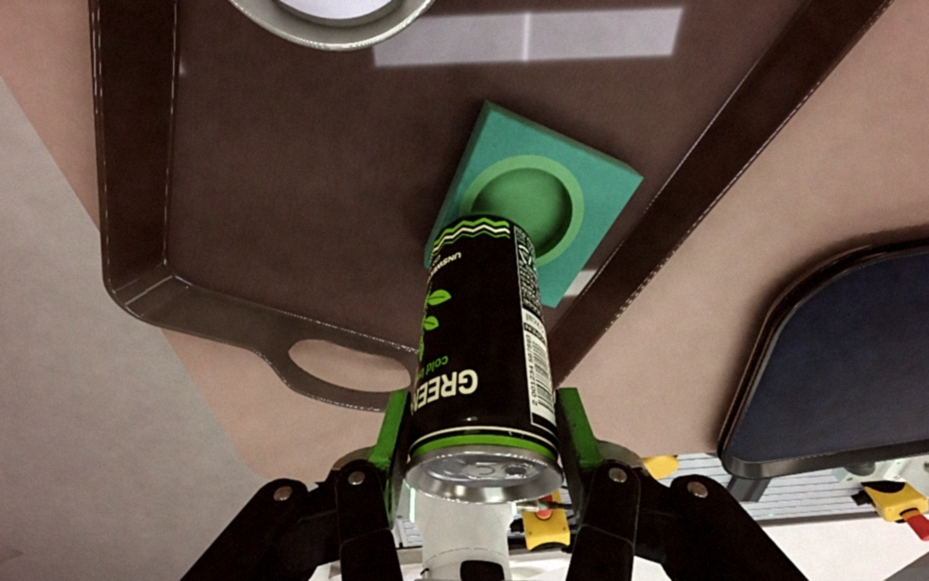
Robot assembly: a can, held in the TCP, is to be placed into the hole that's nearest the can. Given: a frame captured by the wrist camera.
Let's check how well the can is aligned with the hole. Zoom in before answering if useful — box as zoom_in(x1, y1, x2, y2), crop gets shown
zoom_in(250, 40, 760, 550)
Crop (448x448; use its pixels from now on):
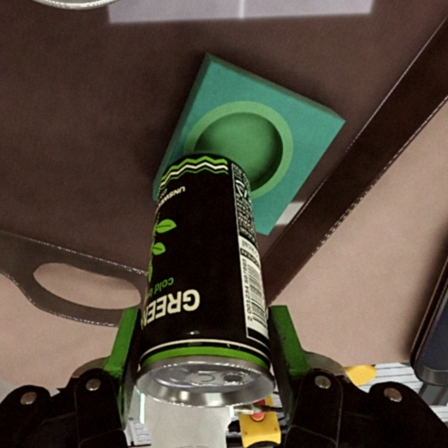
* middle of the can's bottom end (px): (204, 178)
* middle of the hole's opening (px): (237, 156)
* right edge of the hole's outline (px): (282, 142)
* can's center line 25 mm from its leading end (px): (204, 208)
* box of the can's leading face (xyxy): [168, 149, 240, 204]
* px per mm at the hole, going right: 1.7
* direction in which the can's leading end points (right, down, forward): [0.03, -0.74, 0.67]
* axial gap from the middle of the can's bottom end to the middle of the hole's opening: 6.0 mm
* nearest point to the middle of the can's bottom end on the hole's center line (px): (239, 161)
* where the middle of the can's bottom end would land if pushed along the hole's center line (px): (203, 174)
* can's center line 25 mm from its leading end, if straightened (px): (208, 201)
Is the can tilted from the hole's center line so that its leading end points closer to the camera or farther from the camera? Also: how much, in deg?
9.8° closer
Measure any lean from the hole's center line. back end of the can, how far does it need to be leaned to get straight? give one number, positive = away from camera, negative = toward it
-9.8°
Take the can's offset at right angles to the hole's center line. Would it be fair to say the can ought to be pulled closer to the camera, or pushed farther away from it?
pulled
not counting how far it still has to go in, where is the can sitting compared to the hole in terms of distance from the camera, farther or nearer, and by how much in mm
farther, 4.0 mm
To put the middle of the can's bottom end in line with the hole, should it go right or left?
right
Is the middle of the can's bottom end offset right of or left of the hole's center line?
left
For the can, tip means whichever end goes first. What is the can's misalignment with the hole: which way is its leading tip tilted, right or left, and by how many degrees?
Right, 8.6 degrees
